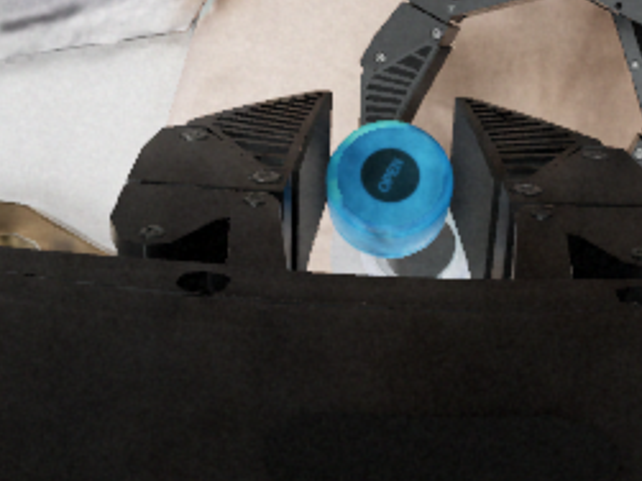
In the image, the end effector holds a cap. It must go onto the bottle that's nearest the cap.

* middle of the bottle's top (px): [414, 242]
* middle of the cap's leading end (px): [387, 201]
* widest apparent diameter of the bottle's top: 95 px
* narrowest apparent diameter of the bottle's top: 92 px
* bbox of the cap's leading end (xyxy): [327, 147, 447, 258]
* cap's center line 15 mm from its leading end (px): [390, 178]
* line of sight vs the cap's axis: 21°
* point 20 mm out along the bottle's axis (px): [409, 236]
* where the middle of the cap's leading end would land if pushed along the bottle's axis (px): [390, 204]
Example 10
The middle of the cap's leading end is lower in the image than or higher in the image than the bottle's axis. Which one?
higher
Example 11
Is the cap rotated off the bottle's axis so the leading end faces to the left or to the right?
left
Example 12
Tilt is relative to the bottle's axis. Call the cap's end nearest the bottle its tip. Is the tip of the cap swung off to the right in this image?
No.
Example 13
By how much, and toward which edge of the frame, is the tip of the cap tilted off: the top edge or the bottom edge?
14° toward the bottom edge
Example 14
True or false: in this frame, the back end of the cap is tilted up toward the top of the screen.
True
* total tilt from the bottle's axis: 16°
